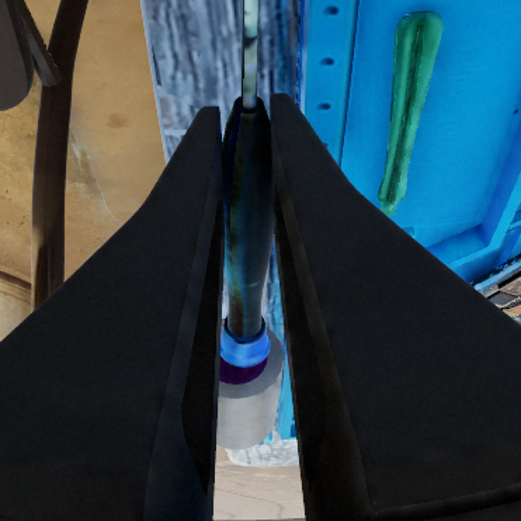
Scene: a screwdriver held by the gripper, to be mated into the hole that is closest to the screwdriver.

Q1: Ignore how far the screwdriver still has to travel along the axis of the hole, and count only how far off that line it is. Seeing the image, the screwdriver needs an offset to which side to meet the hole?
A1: The left
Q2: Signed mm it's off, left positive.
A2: -2 mm
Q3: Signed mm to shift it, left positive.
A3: 2 mm
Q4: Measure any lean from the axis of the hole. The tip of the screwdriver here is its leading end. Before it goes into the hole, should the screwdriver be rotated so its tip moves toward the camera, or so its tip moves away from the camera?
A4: It should be rotated so its tip moves away from the camera.
